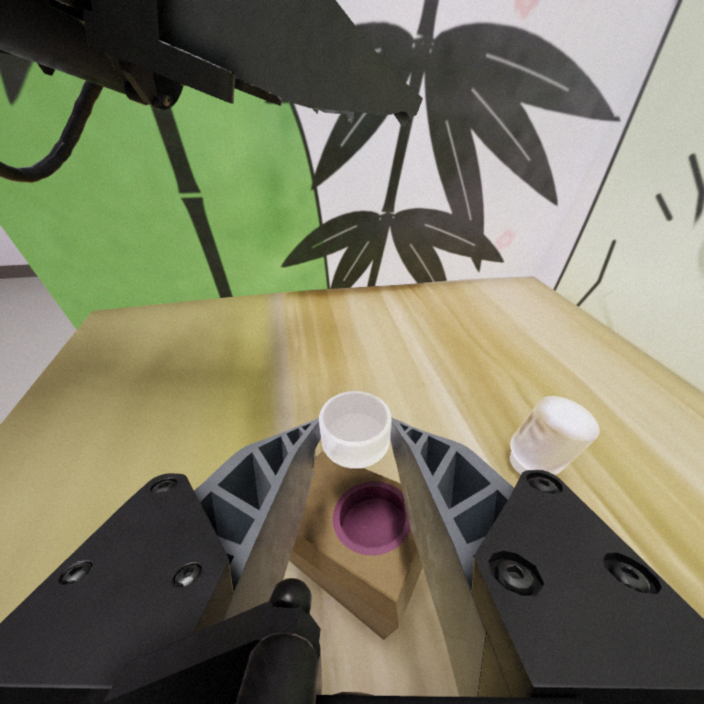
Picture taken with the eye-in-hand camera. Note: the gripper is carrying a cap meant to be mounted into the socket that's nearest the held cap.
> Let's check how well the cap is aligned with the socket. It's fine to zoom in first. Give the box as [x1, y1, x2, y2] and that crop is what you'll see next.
[240, 360, 490, 610]
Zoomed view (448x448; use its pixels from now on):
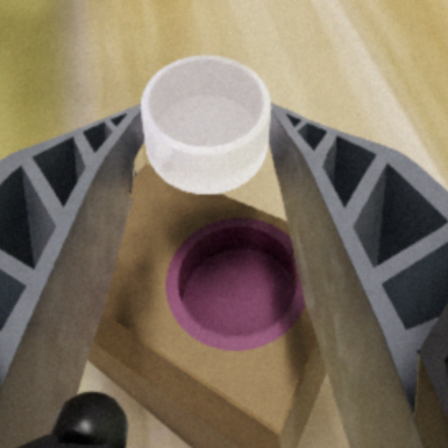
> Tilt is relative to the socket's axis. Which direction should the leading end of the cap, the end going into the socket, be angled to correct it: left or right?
right
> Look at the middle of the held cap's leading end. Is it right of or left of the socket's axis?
left
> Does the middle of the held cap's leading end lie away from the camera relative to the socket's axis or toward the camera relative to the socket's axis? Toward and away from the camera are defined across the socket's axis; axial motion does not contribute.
away
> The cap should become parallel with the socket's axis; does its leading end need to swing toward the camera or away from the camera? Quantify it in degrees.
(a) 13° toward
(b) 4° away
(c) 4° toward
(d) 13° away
a
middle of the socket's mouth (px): [236, 275]
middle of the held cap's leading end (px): [206, 141]
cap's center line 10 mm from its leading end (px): [206, 111]
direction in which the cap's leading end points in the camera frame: [0.02, 0.81, 0.58]
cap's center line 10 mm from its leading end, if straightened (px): [201, 104]
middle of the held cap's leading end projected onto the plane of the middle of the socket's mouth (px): [224, 263]
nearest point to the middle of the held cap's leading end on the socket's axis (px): [219, 151]
